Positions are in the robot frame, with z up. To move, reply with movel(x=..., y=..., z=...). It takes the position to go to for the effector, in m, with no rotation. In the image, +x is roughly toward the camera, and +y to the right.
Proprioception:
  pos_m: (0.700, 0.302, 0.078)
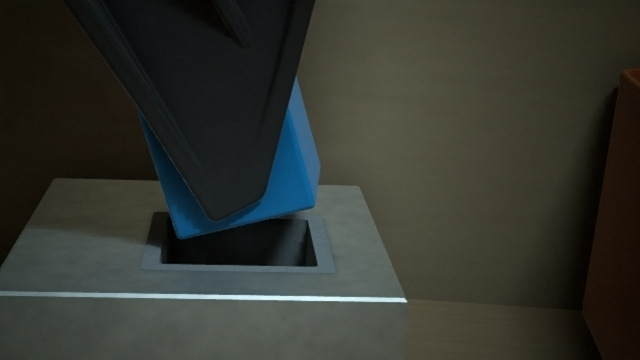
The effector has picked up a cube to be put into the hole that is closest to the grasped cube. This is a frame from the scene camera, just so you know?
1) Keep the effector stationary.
movel(x=0.700, y=0.302, z=0.078)
